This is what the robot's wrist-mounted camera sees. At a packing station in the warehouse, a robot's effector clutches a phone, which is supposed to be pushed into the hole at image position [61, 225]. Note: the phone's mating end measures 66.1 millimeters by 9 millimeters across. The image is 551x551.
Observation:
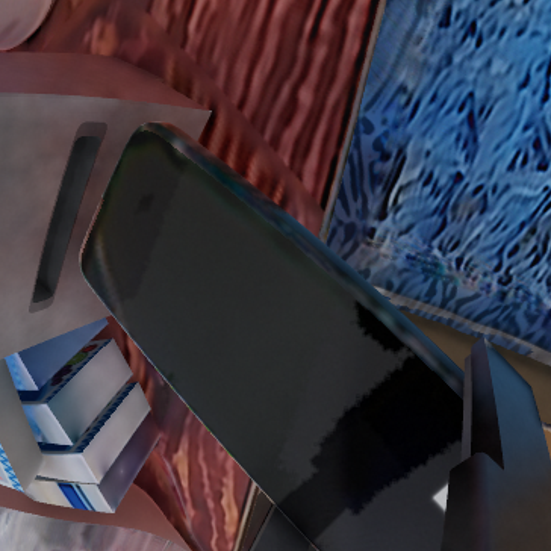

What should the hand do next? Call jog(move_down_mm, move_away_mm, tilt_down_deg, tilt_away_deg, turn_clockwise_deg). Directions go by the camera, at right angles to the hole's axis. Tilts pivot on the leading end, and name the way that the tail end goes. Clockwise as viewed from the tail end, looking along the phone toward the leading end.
jog(18.5, 4.1, -5, -5, 2)

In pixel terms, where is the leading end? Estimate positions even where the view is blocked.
(109, 193)

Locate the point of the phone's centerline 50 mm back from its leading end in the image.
(211, 297)

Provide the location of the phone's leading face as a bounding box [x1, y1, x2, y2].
[74, 123, 152, 257]

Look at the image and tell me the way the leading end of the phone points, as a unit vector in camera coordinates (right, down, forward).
[-0.70, -0.71, 0.08]

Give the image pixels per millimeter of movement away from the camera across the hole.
1.8

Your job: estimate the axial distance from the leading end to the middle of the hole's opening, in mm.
10.2 mm

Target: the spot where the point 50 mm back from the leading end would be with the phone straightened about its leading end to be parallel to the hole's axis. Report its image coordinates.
(218, 282)

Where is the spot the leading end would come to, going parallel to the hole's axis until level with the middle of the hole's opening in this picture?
(91, 179)

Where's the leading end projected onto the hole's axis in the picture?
(78, 241)
